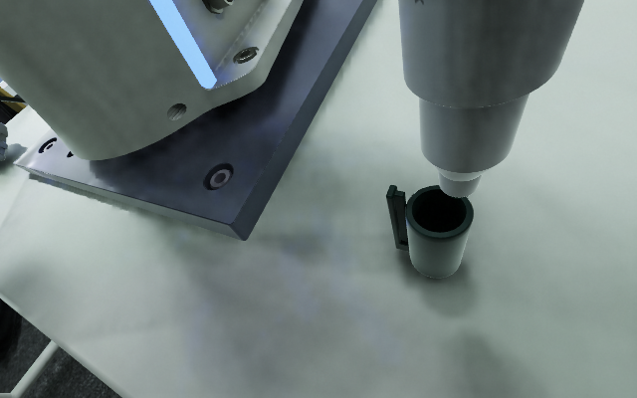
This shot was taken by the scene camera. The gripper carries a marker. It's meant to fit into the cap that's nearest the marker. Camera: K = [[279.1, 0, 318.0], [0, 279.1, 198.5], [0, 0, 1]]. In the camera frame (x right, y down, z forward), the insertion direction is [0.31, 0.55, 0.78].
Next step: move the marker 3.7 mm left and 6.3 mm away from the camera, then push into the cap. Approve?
Yes. It's already straight, so go ahead.

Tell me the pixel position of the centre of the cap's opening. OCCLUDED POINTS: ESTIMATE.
(438, 210)

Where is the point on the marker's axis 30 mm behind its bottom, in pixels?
(474, 63)

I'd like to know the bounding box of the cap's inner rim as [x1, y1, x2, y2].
[411, 189, 466, 232]

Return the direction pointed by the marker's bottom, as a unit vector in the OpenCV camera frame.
[0.30, 0.56, 0.77]

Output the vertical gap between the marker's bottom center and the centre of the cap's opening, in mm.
17.5 mm

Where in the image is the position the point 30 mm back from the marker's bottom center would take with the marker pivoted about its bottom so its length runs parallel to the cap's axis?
(474, 64)

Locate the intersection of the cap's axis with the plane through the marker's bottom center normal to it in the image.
(440, 170)

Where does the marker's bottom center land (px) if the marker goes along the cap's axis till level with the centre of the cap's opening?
(451, 232)

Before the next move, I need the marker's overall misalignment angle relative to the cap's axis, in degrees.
1 degree

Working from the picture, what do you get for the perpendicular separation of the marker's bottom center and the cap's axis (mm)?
7.3 mm
